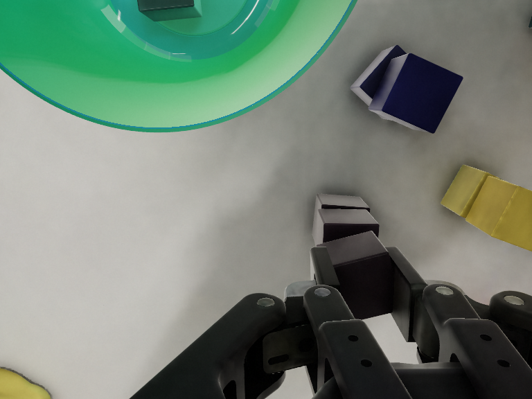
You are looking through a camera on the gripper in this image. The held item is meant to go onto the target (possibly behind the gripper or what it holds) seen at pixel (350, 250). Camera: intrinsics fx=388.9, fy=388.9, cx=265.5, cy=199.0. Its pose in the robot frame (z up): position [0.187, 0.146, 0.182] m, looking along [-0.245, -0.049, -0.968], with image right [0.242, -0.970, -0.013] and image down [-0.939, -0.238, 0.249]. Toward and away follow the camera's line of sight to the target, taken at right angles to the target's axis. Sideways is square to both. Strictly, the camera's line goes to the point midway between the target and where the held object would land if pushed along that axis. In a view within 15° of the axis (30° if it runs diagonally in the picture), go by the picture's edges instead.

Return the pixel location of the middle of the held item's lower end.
[349, 263]

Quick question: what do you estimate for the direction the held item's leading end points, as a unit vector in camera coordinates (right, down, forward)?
[0.01, -0.24, 0.97]

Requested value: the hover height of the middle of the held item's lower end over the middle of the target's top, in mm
8.2 mm

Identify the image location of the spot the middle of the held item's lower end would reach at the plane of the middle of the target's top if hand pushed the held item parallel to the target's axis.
[346, 256]

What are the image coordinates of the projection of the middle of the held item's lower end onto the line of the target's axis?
[353, 257]

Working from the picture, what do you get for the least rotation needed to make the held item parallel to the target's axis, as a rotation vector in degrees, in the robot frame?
[0, 0, 0]

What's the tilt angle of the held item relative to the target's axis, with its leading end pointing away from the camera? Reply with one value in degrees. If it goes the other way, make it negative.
0

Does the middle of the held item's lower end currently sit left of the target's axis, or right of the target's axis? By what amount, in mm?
left, 2.8 mm

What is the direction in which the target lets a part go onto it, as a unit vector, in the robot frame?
[0.00, 0.00, -1.00]

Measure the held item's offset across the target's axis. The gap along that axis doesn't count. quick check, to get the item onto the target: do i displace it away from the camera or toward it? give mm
toward the camera, 1.9 mm

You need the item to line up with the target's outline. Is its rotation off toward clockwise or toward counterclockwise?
It's off toward counterclockwise.

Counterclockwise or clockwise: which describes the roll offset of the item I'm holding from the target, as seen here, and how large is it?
Counterclockwise, 16°.

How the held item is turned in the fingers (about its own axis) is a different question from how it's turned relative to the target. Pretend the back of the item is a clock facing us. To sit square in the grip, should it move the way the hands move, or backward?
It should move the way the hands move, 15°.
